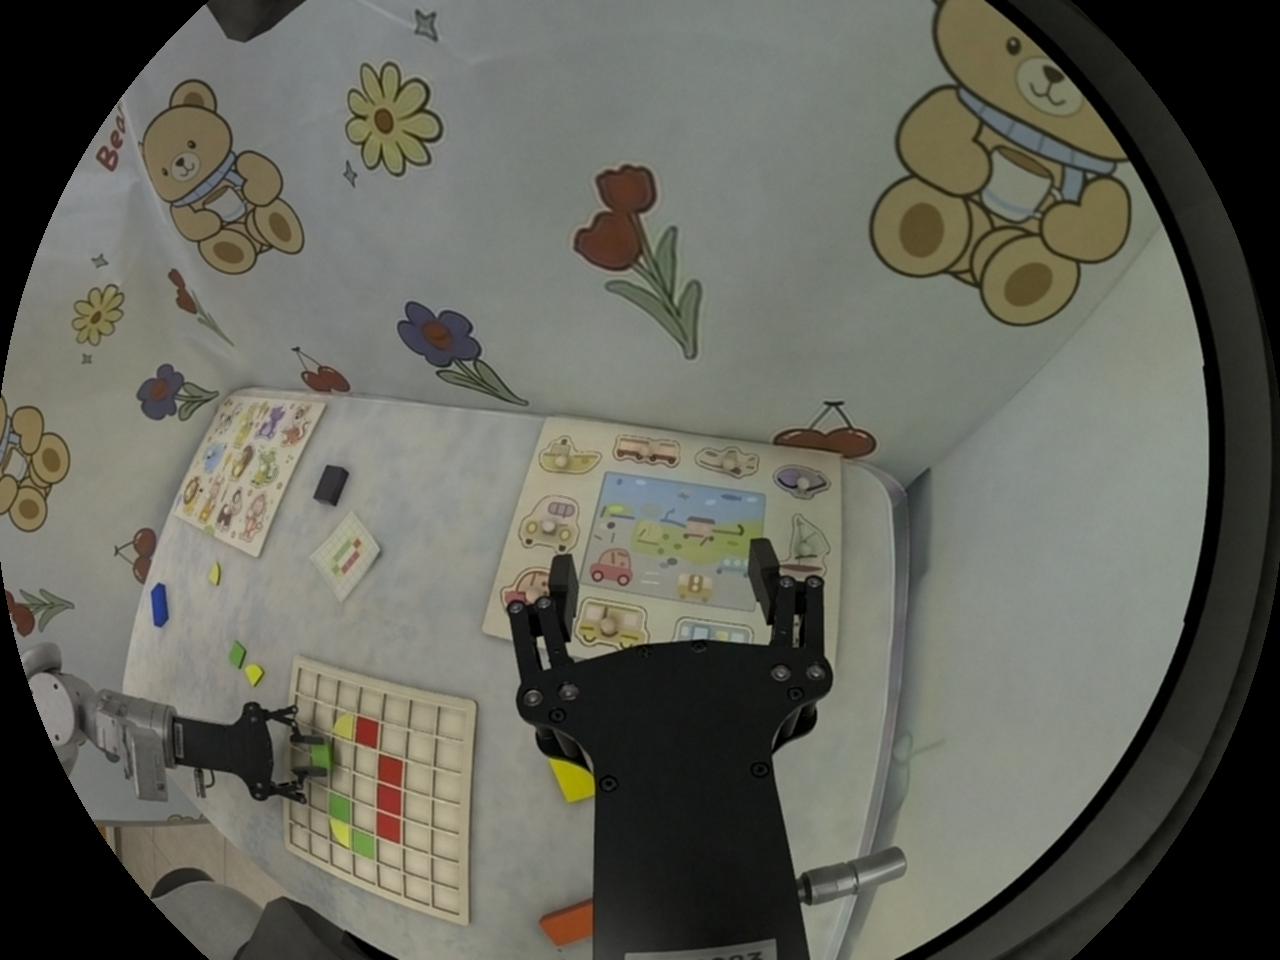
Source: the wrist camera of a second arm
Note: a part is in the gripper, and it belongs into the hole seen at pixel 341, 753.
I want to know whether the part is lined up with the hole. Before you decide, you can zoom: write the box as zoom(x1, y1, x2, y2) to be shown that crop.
zoom(280, 700, 380, 800)
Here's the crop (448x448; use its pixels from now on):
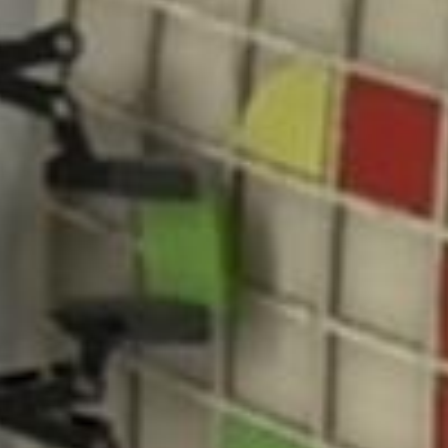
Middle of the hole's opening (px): [274, 238]
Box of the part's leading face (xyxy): [148, 181, 237, 312]
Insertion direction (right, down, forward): [0.06, 0.45, 0.89]
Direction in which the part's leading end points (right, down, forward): [0.15, 0.42, 0.90]
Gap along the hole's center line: 13 mm
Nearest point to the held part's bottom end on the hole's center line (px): [237, 241]

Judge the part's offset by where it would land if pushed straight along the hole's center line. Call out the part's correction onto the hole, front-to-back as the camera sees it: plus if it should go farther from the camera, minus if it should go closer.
-14 mm

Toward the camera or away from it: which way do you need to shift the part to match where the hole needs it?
Toward

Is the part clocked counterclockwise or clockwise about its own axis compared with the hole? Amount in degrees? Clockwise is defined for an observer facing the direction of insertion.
11° counterclockwise

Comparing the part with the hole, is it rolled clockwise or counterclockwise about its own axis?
Counterclockwise

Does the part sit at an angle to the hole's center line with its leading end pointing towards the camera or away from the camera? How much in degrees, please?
5° towards

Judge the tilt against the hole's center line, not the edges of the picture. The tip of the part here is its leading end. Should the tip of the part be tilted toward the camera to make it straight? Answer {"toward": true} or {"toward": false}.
{"toward": false}

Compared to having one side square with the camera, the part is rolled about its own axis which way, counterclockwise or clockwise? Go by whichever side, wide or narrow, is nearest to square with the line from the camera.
Clockwise
